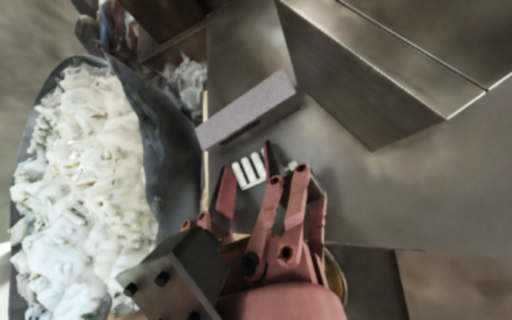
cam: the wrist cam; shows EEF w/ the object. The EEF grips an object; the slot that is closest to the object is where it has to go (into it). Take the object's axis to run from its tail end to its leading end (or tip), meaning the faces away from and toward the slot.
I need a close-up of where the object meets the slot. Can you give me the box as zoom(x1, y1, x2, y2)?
zoom(190, 90, 300, 200)
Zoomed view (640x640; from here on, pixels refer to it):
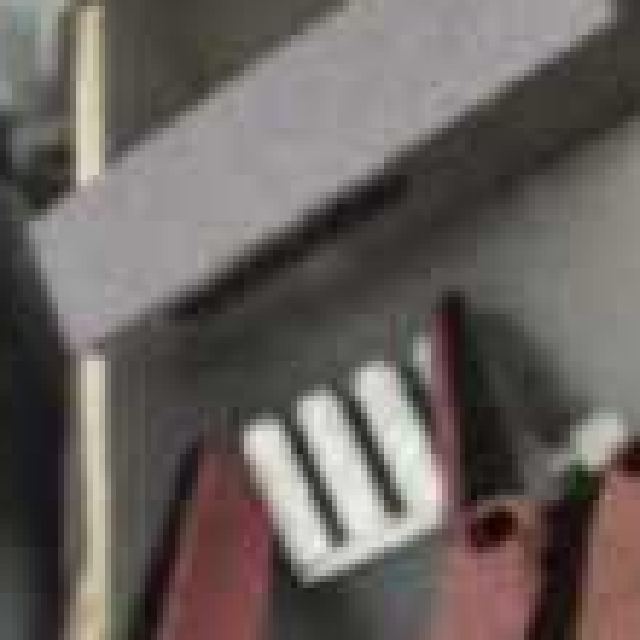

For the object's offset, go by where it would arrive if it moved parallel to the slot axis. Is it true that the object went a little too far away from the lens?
Yes
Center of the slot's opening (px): [286, 254]
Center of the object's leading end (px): [341, 384]
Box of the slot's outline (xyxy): [167, 177, 410, 322]
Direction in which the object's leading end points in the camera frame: [-0.40, -0.91, 0.15]
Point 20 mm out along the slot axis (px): [329, 356]
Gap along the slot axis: 20.0 mm
